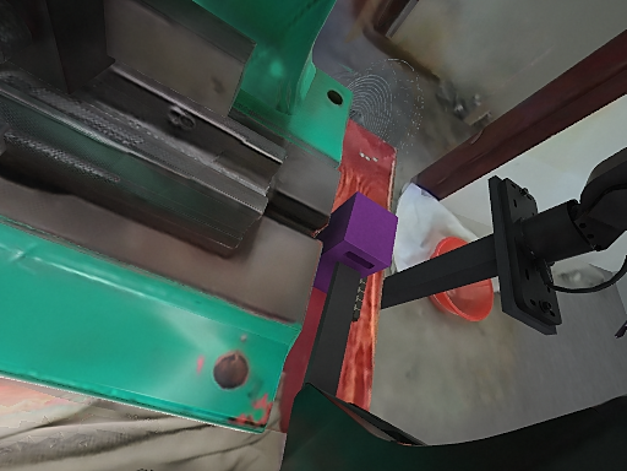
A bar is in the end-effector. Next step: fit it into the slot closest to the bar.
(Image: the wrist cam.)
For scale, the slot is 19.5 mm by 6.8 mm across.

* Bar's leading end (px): (348,267)
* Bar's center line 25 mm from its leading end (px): (339,305)
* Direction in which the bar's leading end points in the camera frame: [0.27, -0.79, 0.55]
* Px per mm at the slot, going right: 1.7
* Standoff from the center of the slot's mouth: 2.4 mm
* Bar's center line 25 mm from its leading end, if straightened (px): (339,305)
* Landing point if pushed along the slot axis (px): (349,264)
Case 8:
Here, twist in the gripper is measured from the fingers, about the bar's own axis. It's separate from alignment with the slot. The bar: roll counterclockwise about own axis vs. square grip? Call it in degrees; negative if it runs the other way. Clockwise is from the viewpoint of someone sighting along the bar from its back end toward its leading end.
4
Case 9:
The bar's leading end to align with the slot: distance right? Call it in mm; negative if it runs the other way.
4.8
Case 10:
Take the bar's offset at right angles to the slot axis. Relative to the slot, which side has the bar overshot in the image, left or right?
Left
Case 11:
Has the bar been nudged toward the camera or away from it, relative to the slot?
Away from it
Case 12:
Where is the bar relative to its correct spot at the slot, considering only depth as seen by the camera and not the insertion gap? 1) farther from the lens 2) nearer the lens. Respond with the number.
1
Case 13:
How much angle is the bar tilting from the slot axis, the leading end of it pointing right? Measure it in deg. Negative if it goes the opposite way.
-1
